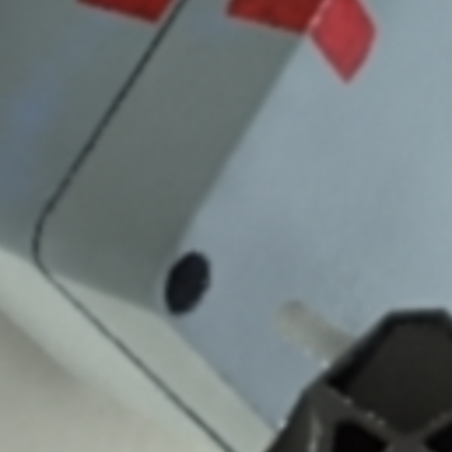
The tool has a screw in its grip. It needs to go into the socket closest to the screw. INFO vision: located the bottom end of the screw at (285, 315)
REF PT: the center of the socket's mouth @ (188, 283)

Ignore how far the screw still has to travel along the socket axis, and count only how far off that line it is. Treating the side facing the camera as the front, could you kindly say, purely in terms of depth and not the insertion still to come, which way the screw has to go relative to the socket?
Toward the back
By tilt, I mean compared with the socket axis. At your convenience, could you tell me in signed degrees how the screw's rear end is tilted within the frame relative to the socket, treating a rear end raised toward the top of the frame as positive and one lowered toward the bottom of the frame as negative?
-8°
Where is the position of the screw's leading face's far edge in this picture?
(297, 320)
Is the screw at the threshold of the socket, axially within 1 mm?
No
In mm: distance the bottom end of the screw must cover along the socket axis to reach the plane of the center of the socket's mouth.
20.5 mm
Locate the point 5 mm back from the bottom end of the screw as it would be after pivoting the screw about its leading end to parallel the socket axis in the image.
(323, 330)
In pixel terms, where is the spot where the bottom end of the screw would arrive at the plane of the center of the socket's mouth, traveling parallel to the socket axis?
(146, 257)
